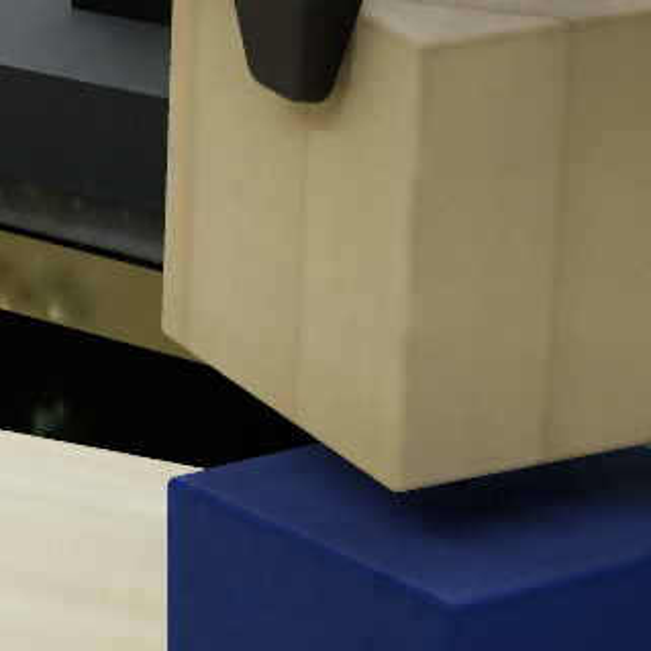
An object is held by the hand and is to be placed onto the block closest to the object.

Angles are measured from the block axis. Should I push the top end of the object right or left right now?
Left
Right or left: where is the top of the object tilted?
right
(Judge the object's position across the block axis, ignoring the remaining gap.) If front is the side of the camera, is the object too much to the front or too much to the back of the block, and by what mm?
Too much to the back, 10.3 mm.
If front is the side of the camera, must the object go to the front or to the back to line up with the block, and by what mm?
To the front, 10.3 mm.
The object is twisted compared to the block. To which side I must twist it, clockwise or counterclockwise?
Counterclockwise
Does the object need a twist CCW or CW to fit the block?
It needs a 6.3° twist CCW.
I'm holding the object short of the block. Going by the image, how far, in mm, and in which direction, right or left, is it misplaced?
2.2 mm, left
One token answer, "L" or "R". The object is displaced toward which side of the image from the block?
L
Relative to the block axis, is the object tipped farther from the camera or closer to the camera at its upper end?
closer
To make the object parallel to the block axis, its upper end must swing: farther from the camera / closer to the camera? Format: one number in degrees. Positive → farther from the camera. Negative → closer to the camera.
4.1
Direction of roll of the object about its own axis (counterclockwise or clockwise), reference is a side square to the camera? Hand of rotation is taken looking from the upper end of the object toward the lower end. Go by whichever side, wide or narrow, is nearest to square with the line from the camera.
counterclockwise
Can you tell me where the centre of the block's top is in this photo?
(487, 493)
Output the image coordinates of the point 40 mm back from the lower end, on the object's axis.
(489, 36)
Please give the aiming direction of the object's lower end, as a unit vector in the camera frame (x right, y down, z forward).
[-0.01, 0.92, 0.39]
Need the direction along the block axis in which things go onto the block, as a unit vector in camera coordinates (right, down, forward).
[0.02, 0.95, 0.32]
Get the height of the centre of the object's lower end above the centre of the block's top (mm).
10.5 mm
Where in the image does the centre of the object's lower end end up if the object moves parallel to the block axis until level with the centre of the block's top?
(468, 463)
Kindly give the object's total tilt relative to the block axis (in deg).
4.6°
